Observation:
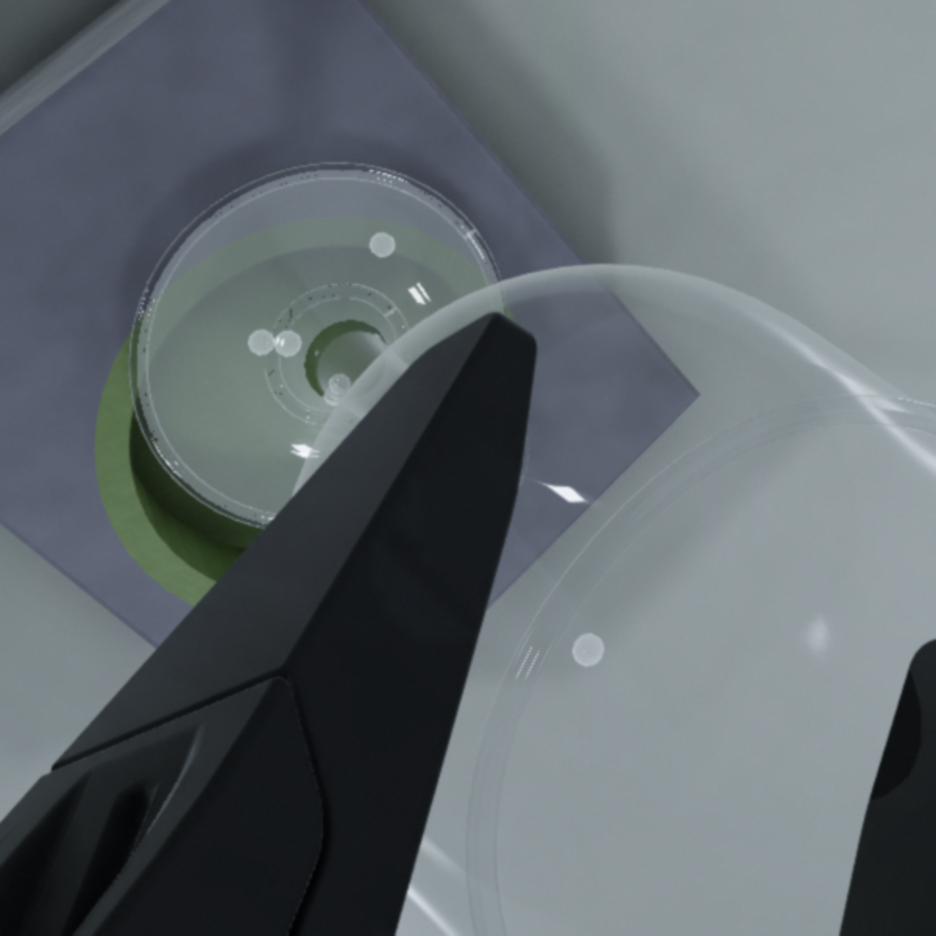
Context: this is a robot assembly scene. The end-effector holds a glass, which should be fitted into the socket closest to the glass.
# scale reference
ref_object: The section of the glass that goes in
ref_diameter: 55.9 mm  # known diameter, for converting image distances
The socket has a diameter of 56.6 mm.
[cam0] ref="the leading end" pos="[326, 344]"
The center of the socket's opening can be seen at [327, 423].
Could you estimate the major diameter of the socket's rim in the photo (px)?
389

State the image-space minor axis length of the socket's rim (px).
335

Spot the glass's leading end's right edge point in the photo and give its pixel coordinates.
[502, 315]

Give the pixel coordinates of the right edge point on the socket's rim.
[503, 392]

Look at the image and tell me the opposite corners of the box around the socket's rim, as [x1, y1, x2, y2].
[128, 245, 503, 597]

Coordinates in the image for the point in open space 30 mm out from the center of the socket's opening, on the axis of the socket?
[375, 495]

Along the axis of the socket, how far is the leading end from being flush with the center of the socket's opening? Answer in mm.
4.7 mm

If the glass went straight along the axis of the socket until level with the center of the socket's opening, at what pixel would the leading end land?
[319, 335]

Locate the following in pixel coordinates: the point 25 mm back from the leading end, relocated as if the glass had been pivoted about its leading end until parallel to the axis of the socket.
[365, 395]

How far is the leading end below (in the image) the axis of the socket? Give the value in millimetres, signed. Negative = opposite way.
-14.4

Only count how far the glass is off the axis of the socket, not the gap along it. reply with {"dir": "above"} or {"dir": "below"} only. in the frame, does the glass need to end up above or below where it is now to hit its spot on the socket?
{"dir": "below"}

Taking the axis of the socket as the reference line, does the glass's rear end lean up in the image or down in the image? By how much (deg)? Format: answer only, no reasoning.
4 degrees up

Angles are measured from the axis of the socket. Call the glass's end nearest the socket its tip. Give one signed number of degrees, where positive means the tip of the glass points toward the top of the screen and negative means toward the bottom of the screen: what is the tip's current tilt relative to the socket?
-4

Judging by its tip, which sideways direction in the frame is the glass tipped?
Left

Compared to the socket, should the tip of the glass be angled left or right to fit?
Right.

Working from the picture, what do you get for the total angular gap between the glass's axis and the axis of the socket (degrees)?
4
